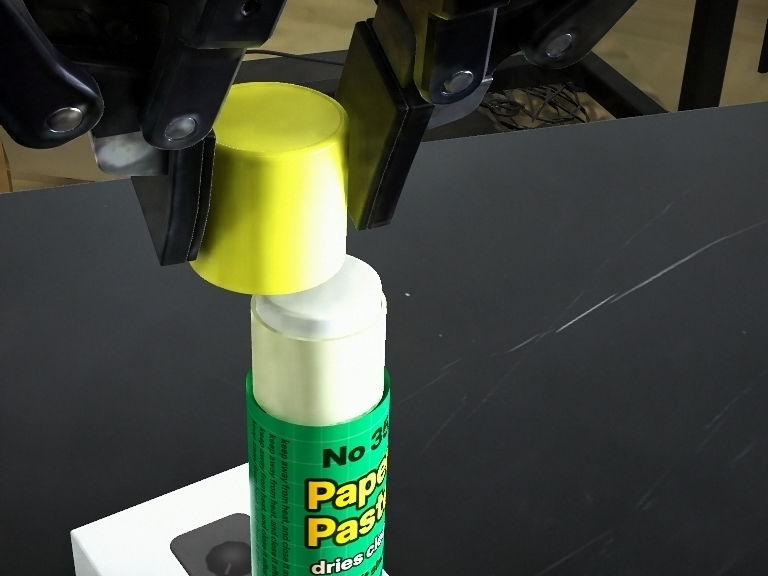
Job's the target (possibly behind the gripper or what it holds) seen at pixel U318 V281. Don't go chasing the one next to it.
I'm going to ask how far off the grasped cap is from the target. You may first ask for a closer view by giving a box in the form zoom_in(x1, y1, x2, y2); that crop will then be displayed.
zoom_in(90, 40, 500, 450)
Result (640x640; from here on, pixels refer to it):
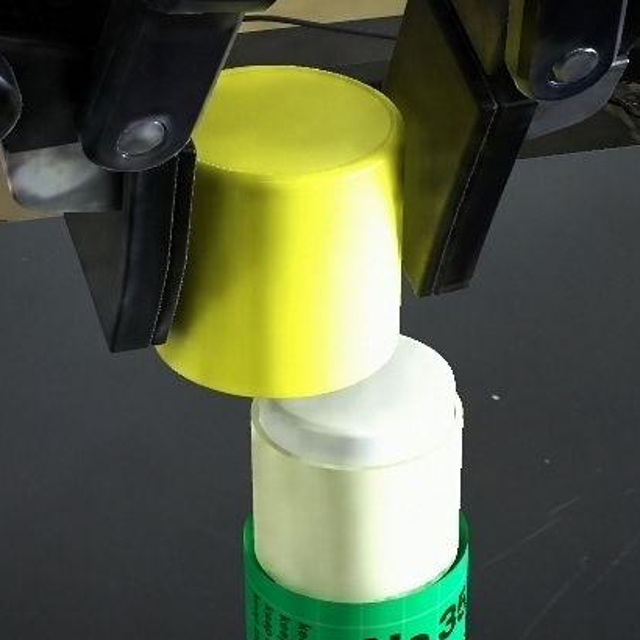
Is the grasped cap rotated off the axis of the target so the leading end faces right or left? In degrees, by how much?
1° left
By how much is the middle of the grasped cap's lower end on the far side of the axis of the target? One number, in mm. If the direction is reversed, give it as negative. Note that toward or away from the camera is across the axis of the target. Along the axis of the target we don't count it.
-2
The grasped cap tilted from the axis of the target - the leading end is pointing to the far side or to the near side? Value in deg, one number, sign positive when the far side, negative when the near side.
1
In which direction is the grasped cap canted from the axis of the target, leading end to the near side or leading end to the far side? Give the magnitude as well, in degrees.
1° to the far side
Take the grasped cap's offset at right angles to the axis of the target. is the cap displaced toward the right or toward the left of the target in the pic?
toward the left
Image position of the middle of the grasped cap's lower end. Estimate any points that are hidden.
[275, 330]
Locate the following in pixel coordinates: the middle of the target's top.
[357, 377]
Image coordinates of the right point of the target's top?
[455, 376]
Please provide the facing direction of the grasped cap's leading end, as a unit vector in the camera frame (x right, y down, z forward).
[-0.05, 0.83, 0.56]
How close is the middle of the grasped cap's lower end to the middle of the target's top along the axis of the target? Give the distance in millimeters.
8 mm
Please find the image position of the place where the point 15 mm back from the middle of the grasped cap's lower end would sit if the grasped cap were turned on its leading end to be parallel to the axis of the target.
[273, 222]
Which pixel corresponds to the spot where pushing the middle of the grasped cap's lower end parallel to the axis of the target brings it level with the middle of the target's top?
[276, 385]
